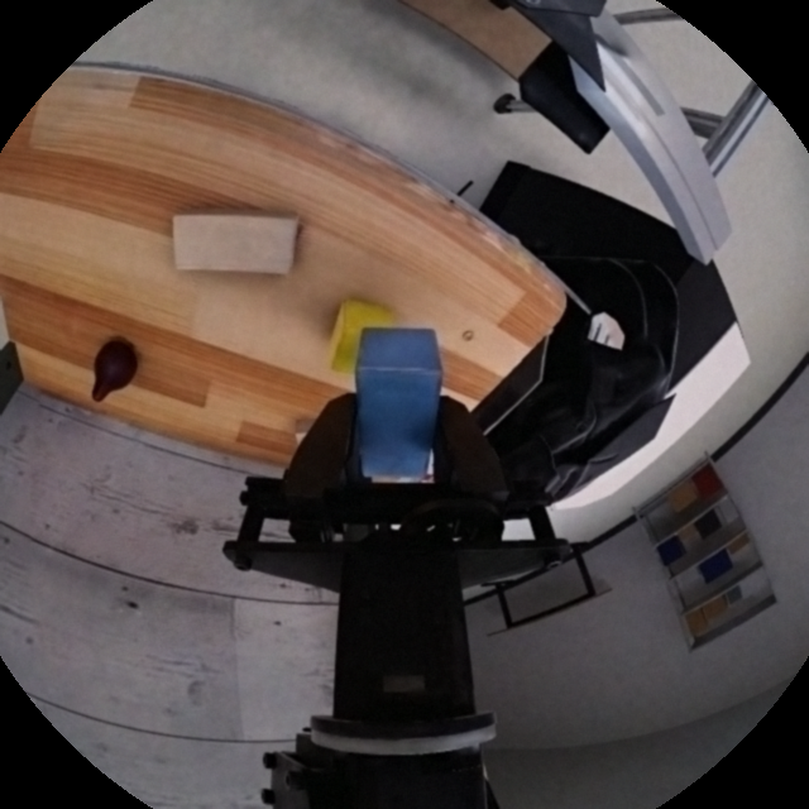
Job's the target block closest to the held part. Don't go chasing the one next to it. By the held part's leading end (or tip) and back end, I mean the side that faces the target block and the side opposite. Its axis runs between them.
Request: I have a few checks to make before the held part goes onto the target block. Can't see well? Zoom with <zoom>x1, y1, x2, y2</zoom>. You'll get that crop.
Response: <zoom>270, 250, 520, 500</zoom>
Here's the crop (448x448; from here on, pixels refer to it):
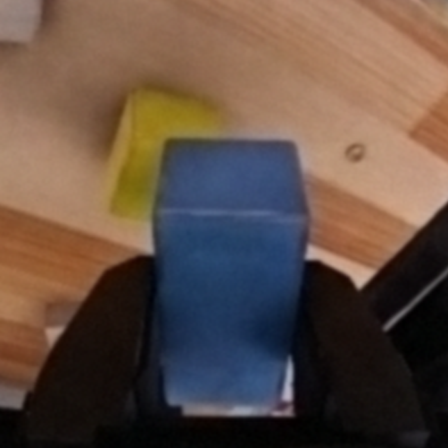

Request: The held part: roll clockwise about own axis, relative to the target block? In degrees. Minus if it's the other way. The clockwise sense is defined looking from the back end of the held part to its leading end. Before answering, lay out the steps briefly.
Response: Across its leading end, its midline runs from (167, 242) to (285, 244)
Matched to the target block, that would run from (169, 226) to (280, 258)
So it's rolled about 19° anticlockwise
=> -19

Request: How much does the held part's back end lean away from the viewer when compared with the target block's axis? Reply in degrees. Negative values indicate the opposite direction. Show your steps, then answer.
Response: If it were straight, the held part would be seen about 44° from end-on
It's seen about 40° from end-on
Its back end leans 44 - 40 = 4° toward the viewer, so its leading end points away from the viewer
=> -4

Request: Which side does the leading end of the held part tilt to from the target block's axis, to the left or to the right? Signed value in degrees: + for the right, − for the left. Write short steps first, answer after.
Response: Leading end at (226, 243)
20 mm back along its center line: (226, 300)
If it were straight, that would be at (239, 303)
The difference has a component of 12.0 px to the left
At about 4.48 px/mm, that's 12.0 / 4.48 = 2.7 mm
Its back end leans asin(2.7 / 20) = 8° that way, so its leading end points to the right
=> +8

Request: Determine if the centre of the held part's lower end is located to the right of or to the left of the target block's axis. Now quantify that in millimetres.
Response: 13.0 mm right

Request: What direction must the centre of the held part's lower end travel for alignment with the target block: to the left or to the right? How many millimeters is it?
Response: 13.0 mm left

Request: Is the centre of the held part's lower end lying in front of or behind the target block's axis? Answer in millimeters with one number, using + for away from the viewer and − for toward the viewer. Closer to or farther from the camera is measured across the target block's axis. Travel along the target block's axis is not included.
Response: -4.7

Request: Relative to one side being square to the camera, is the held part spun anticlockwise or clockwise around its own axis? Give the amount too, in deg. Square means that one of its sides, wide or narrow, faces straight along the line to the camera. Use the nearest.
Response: 2 degrees clockwise
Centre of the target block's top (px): (167, 186)
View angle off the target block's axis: 38 degrees
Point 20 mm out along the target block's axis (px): (173, 231)
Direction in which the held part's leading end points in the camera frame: [-0.03, -0.68, 0.73]
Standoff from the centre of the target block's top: 32.7 mm
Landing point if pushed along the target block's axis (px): (209, 166)
